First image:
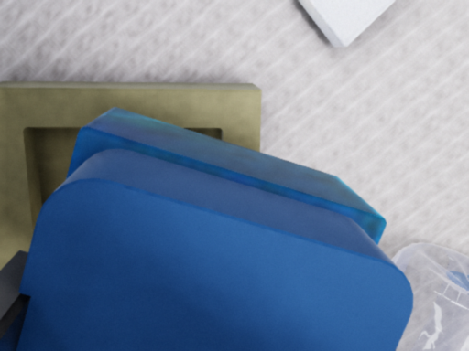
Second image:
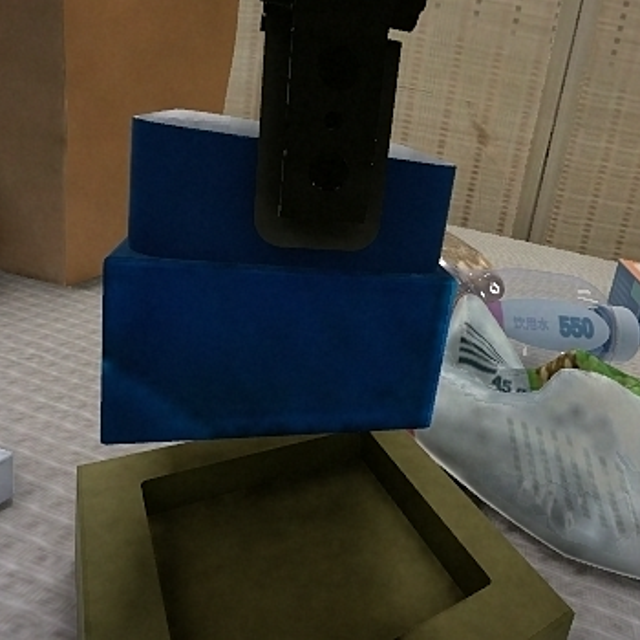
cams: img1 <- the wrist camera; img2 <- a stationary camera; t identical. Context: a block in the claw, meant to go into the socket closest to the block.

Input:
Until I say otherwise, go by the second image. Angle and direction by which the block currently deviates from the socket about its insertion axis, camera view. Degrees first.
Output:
18° clockwise

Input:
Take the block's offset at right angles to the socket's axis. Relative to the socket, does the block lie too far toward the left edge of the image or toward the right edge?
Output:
It lies too far toward the left edge.

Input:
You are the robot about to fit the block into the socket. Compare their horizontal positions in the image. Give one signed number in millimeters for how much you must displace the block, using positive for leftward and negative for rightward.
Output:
-13.2 mm

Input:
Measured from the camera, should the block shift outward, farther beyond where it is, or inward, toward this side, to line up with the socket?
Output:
Inward

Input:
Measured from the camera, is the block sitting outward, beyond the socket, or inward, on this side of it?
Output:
Outward

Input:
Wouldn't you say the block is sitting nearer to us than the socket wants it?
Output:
No
